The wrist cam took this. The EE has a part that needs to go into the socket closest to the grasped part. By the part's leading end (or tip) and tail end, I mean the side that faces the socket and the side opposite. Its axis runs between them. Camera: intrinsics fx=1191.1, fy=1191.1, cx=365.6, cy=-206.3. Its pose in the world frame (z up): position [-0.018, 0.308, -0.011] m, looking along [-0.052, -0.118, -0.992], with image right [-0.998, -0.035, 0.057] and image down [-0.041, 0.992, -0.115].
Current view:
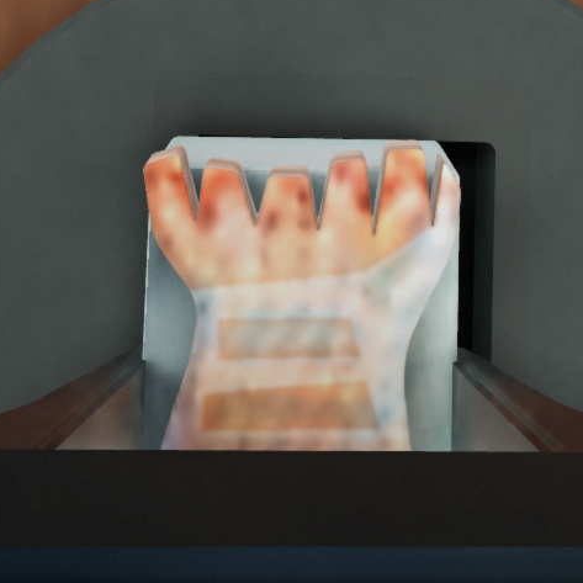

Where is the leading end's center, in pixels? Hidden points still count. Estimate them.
x=298, y=397
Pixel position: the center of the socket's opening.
x=333, y=418
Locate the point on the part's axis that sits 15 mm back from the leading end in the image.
x=297, y=445
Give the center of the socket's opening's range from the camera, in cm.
17.9 cm
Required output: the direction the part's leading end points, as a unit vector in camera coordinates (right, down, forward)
[-0.05, 0.11, 0.99]
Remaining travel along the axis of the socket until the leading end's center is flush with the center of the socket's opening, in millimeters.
1 mm
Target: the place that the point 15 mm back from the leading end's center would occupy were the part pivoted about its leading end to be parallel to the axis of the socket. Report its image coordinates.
x=298, y=445
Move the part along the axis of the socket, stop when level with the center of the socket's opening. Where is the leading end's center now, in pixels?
x=298, y=393
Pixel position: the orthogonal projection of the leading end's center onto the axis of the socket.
x=333, y=422
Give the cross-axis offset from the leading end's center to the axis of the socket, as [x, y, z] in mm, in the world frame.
[-4.8, 3.1, 0.0]
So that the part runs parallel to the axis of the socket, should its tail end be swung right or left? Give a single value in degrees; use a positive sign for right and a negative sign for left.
0
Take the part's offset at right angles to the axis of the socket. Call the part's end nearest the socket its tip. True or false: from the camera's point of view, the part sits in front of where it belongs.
True
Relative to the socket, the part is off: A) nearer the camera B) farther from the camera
A
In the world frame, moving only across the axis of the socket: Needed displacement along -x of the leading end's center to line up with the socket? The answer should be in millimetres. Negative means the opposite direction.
5
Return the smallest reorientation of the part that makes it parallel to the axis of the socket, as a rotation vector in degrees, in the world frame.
[0, 0, 0]
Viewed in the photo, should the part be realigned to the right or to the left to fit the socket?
Right
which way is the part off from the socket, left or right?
left
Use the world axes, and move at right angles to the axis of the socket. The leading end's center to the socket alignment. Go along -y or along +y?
+y
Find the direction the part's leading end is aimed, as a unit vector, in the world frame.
[-0.01, 0.00, -1.00]
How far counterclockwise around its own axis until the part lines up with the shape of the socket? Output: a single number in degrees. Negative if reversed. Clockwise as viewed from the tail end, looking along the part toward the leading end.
-1
